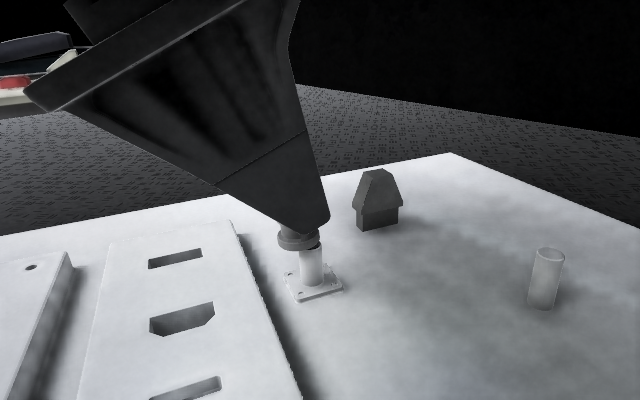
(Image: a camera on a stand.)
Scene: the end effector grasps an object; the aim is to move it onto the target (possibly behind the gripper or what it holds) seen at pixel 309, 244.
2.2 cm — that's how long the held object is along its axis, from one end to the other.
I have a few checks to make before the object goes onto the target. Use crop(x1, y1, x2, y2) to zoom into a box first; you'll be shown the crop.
crop(240, 190, 340, 290)
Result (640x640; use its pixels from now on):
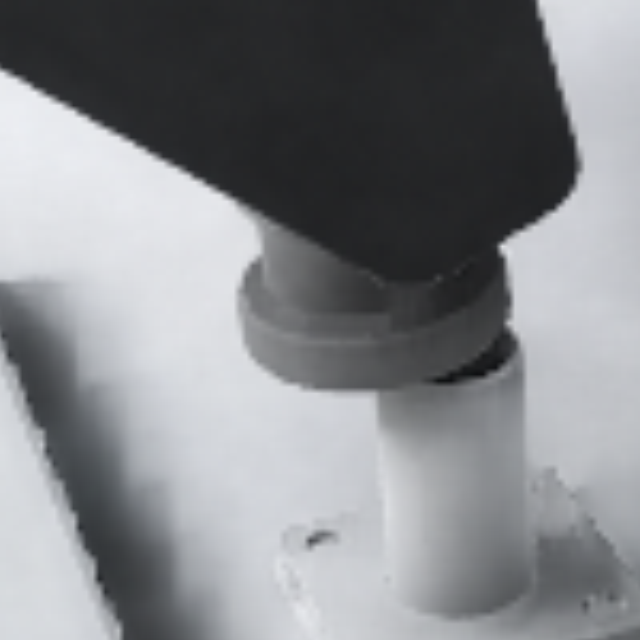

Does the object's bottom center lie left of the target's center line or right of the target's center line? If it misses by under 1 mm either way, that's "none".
Left

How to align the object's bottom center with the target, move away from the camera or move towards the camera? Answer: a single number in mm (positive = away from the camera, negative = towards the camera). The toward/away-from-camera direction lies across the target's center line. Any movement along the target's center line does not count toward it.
+1
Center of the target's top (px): (446, 346)
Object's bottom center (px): (378, 324)
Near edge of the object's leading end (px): (381, 396)
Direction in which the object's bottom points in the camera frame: [0.10, 0.91, 0.41]
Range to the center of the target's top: 13.7 cm
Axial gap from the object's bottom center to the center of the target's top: 2 mm
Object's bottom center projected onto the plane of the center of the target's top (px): (380, 359)
